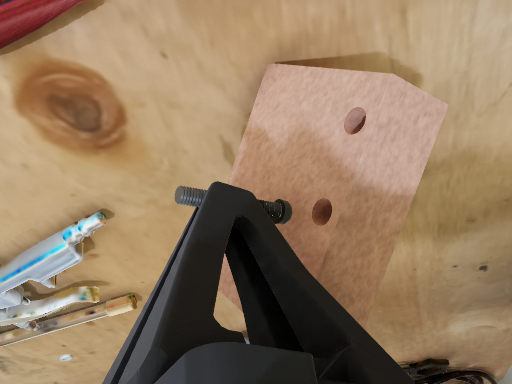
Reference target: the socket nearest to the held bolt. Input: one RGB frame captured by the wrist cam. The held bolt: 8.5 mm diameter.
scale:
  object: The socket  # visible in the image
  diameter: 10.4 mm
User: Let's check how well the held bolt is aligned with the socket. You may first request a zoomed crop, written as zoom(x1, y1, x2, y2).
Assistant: zoom(260, 170, 360, 270)
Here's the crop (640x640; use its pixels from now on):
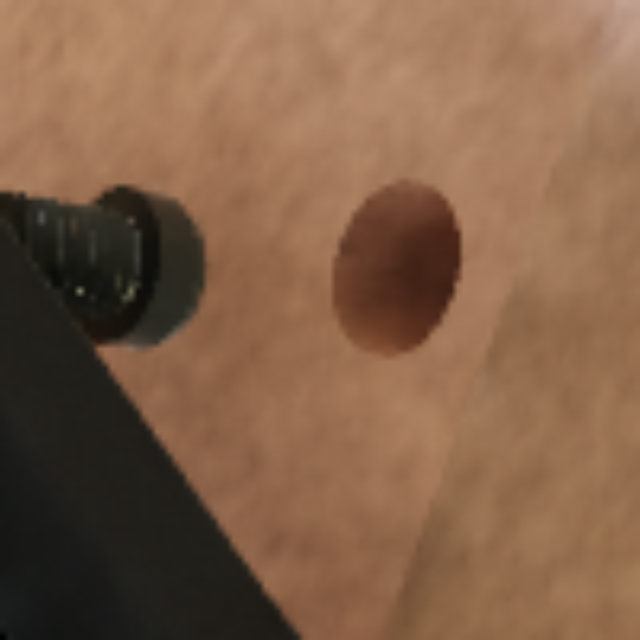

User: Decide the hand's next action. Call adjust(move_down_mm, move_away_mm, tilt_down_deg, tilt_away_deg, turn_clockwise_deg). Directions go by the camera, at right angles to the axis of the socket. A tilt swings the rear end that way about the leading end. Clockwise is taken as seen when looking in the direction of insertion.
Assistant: adjust(-3.6, 1.4, -4, -3, 0)

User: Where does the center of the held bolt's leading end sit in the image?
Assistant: x=172, y=275

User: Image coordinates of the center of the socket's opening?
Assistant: x=395, y=268

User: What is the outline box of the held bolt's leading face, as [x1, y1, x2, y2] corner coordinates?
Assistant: [126, 197, 220, 353]

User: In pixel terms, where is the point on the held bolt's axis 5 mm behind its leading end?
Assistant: x=97, y=262

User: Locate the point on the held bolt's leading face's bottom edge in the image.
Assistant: x=156, y=352

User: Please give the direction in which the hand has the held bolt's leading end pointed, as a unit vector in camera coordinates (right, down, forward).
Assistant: [0.83, 0.16, 0.53]

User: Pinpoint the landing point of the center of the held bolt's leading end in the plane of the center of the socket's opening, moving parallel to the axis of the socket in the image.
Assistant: x=396, y=333

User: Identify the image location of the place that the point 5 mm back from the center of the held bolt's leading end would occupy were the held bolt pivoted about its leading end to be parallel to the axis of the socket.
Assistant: x=101, y=256
